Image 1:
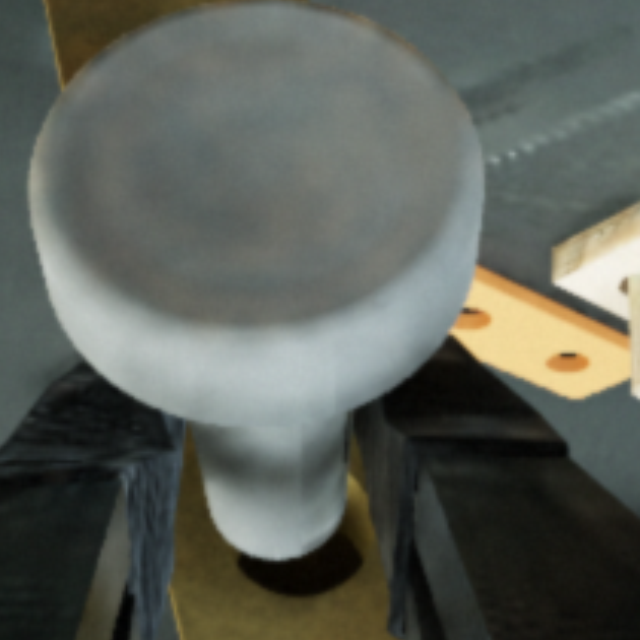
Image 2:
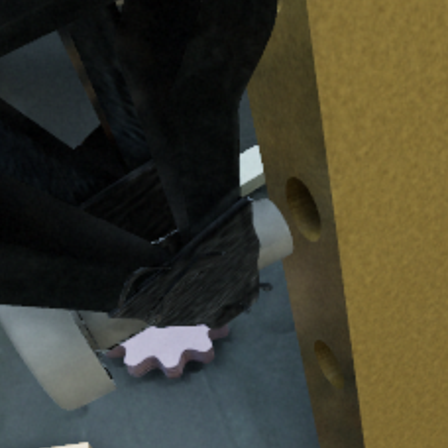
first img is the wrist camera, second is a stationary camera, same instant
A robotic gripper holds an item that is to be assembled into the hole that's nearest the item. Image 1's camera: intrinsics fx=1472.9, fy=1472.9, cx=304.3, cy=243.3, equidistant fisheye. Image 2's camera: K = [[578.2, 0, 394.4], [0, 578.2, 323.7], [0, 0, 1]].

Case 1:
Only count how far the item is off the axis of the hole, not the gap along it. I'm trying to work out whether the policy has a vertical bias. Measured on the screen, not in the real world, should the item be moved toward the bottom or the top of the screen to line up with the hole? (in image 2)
Top
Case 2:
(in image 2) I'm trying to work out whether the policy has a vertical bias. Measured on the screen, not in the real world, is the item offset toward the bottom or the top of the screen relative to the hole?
Bottom
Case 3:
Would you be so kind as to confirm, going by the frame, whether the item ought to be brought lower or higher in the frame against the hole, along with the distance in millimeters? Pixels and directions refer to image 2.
Higher, 1.6 mm
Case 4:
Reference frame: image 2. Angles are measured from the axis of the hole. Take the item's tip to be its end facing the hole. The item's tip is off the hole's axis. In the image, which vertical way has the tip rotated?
Up
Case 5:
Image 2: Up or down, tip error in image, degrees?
Up 3°
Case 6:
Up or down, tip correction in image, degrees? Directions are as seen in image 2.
Down 3°
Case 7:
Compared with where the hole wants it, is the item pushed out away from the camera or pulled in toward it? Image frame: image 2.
Pulled in
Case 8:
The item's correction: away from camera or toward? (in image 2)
Away from the camera.
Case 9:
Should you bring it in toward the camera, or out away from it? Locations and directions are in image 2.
Out away from it
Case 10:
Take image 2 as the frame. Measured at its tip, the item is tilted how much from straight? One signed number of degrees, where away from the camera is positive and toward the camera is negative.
-2°
